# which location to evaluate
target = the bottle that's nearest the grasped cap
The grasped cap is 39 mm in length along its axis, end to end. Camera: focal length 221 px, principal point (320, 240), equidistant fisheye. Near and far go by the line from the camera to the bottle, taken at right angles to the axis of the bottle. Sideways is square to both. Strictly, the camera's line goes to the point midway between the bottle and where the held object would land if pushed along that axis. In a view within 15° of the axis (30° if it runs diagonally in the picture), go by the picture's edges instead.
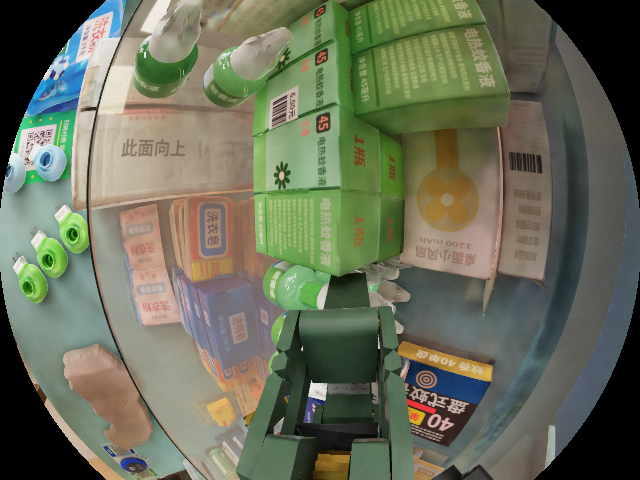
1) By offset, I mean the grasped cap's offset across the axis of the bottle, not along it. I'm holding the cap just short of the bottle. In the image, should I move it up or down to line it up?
down
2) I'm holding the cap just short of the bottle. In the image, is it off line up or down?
up
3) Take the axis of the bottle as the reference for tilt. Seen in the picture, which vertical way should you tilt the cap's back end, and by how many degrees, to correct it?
Up, 8°
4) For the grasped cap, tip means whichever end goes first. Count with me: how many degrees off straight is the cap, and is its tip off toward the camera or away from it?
8 degrees, away from the camera.
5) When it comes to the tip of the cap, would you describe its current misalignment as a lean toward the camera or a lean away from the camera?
Away
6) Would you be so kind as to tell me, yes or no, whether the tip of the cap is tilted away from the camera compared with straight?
Yes
